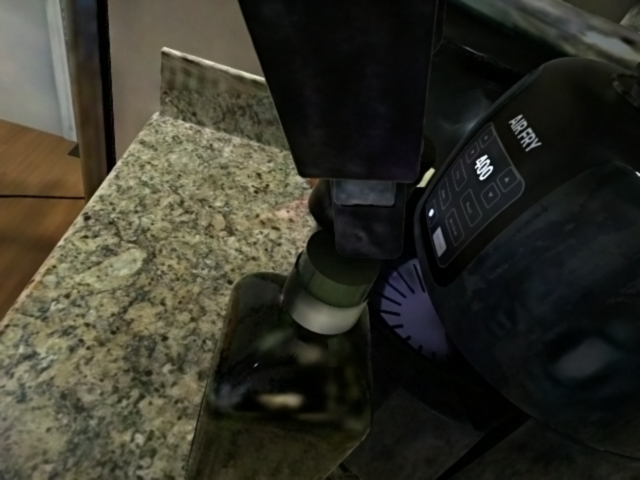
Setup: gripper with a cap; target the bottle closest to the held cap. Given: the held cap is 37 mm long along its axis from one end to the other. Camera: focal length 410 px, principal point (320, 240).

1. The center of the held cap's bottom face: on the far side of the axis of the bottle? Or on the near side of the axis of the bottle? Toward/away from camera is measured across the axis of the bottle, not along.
far side
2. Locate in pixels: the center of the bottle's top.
(343, 255)
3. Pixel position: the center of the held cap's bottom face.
(345, 214)
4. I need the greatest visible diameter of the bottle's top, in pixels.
78 px
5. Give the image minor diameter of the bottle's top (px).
53 px
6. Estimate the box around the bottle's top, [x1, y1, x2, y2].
[306, 227, 380, 286]
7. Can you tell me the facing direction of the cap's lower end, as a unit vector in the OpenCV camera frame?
[-0.39, 0.66, 0.64]
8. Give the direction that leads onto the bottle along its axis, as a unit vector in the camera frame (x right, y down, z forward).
[-0.29, 0.69, 0.67]
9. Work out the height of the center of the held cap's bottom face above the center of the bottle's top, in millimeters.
4.5 mm
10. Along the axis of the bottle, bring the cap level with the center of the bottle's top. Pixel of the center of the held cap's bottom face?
(342, 222)
